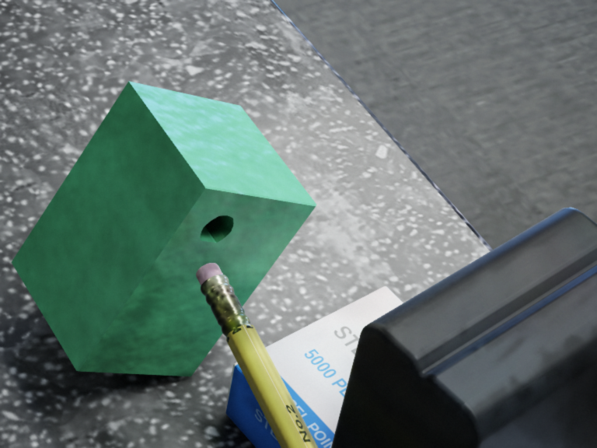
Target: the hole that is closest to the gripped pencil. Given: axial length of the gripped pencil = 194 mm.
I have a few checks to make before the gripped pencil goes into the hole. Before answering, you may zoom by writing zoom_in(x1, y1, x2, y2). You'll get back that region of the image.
zoom_in(100, 160, 310, 370)
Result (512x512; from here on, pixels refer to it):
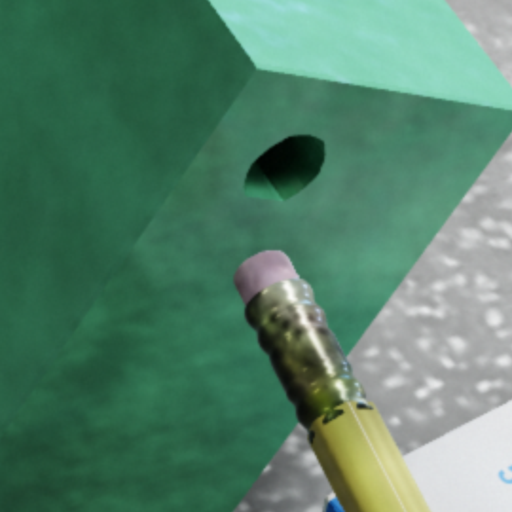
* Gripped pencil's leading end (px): [258, 265]
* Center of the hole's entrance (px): [284, 170]
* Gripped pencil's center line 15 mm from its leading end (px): [319, 382]
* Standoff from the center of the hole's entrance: 7.2 mm
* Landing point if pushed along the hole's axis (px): [225, 218]
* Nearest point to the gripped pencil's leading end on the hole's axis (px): [318, 216]
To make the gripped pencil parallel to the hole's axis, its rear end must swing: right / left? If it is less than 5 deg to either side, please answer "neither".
Right
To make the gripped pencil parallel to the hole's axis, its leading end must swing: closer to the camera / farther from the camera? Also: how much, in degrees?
7 deg farther
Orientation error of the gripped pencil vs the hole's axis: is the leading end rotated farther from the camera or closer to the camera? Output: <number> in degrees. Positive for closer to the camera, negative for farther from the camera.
+7
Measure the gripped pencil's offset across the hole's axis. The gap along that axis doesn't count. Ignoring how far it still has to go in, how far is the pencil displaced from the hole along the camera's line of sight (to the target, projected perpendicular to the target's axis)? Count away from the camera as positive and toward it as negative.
+0.9 mm
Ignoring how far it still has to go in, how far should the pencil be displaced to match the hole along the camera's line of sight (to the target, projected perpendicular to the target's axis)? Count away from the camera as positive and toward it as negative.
-0.9 mm
